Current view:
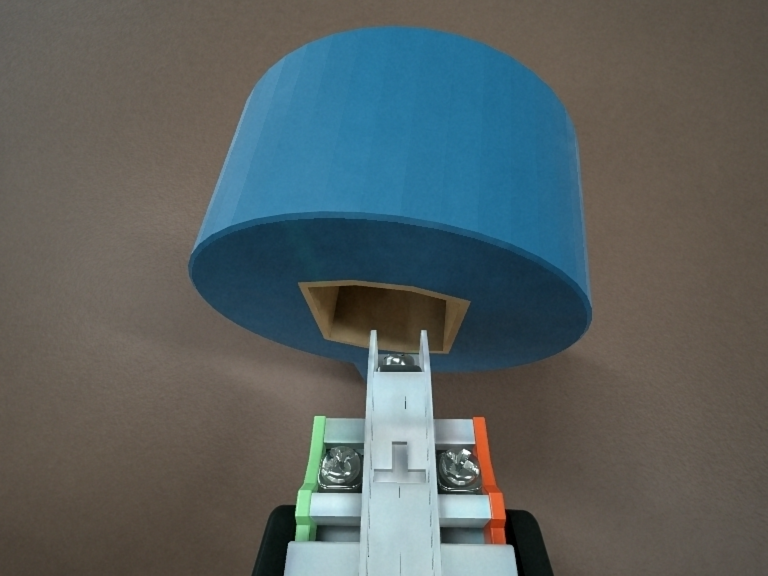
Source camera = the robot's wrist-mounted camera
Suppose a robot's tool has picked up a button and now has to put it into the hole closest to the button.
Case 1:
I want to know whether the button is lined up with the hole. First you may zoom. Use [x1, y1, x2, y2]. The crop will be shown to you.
[220, 126, 670, 576]
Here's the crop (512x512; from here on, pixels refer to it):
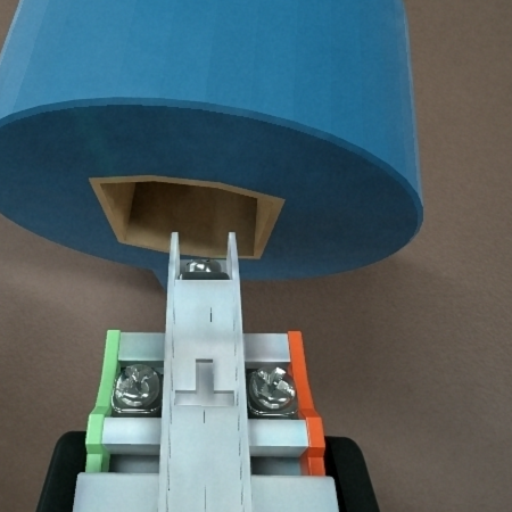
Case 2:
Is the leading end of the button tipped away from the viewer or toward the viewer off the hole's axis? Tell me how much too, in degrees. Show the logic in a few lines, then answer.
If it were straight, the button would be seen about 76° from end-on
It's seen about 62° from end-on
Its rear end leans 76 - 62 = 14° toward the viewer, so its leading end points away from the viewer
Answer: 14 deg away
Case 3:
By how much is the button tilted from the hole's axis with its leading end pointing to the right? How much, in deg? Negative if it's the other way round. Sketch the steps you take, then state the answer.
Leading end at (203, 276)
30 mm back along its center line: (203, 454)
If it were straight, that would be at (182, 454)
The difference has a component of 19.0 px to the right
At about 6.31 px/mm, that's 19.0 / 6.31 = 3.0 mm
Its rear end leans asin(3.0 / 30) = 6° that way, so its leading end points to the left
Answer: -6
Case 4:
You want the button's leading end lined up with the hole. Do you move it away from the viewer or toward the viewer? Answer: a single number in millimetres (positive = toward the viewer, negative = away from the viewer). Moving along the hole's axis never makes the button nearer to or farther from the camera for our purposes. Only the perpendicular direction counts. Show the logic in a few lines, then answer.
Leading end at (203, 276), hole at (187, 224)
Gap along the axis ≈ 13.0 mm
Pushed straight in, it lands at (210, 214)
Its miss has a component of 13.5 px toward the viewer
Scale that way ≈ 1.66 px/mm
Offset = 13.5 / 1.66 = 8.1 mm
Answer: -8.1
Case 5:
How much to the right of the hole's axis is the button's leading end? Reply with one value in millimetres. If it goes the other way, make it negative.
4.5
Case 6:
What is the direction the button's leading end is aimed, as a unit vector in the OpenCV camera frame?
[0.02, -0.78, 0.63]
